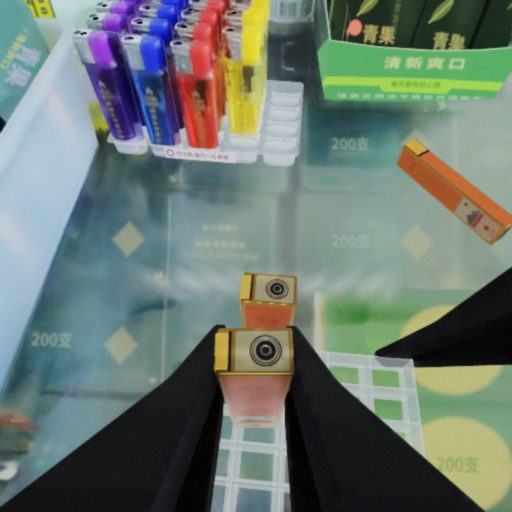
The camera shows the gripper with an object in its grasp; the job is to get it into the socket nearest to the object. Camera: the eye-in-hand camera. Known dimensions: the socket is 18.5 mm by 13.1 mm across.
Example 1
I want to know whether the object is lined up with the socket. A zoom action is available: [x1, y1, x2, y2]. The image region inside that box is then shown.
[200, 330, 330, 460]
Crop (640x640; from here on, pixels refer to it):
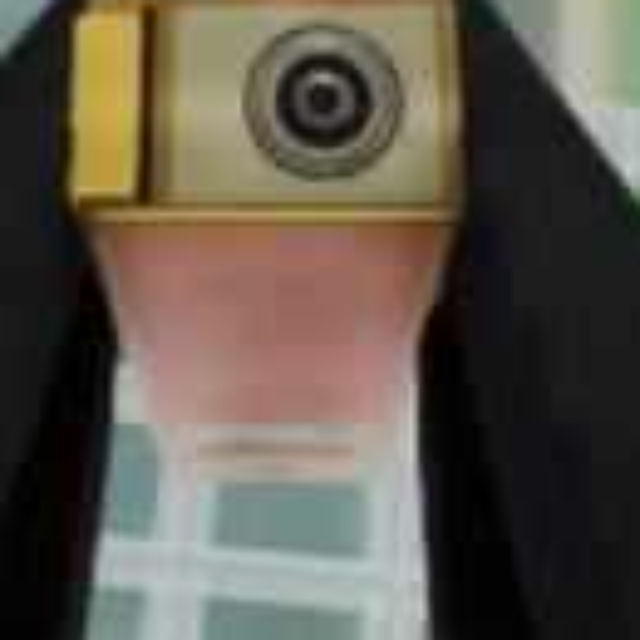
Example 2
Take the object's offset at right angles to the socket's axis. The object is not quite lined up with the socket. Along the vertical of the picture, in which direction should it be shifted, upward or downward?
Downward
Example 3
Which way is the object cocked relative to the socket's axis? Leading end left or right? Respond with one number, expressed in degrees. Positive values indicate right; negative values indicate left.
0
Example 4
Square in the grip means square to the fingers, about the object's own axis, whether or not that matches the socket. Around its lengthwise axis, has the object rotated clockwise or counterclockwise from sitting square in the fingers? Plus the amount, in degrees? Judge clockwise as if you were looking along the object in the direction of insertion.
Counterclockwise, 2°
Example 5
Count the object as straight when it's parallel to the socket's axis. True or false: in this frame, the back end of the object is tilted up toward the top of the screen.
False
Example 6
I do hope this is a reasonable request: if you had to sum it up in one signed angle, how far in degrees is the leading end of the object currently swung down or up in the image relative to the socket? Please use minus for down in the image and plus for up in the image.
+3°
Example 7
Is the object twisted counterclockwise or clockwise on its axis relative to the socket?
Counterclockwise
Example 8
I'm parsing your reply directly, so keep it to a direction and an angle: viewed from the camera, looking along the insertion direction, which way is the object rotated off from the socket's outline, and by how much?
counterclockwise 6°
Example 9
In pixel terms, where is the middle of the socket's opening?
(294, 471)
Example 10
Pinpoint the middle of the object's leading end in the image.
(275, 408)
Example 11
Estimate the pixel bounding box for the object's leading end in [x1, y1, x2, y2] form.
[166, 336, 385, 484]
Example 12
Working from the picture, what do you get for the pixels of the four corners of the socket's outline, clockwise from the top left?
(195, 381), (406, 401), (398, 564), (178, 543)
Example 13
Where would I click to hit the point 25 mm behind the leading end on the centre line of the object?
(274, 347)
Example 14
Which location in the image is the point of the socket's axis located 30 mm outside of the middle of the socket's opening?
(300, 387)
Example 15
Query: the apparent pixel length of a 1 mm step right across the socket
11.7
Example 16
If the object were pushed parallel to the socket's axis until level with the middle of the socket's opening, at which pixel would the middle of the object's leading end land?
(274, 440)
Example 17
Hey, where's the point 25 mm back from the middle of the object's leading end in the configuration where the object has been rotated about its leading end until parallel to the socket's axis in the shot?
(277, 328)
